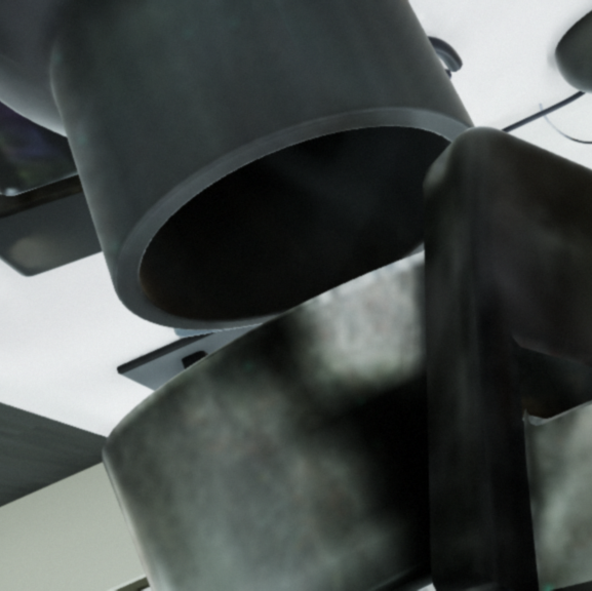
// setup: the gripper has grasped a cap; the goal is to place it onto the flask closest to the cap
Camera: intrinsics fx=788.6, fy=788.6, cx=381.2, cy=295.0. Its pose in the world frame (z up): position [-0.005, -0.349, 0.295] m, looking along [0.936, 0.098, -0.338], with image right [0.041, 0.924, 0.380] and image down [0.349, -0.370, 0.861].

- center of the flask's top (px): (311, 238)
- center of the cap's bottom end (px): (348, 352)
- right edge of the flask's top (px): (489, 165)
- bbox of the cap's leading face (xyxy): [99, 218, 573, 462]
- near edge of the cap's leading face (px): (321, 290)
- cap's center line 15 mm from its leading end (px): (406, 475)
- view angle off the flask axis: 64°
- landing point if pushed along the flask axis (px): (297, 229)
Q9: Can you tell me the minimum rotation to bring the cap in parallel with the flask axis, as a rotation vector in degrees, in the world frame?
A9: [3, -6, 0]
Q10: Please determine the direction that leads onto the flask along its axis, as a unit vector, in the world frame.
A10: [0.00, 0.00, -1.00]
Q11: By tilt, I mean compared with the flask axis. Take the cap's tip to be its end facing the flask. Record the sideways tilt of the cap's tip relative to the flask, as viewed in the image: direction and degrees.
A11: Left, 3°
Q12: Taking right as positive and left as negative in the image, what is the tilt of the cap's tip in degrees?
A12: -3°
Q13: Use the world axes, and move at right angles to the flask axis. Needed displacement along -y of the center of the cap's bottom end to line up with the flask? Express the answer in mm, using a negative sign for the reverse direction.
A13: -1.3
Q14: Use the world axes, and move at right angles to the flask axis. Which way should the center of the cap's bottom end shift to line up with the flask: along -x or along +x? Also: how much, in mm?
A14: 3.6 mm +x
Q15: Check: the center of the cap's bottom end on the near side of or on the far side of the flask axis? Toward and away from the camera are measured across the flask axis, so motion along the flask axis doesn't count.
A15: near side
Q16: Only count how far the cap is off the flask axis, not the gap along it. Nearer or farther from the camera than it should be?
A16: nearer
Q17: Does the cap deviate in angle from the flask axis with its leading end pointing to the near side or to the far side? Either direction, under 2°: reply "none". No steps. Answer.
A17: near side
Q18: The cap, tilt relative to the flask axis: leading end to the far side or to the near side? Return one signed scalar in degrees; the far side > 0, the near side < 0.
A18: -6
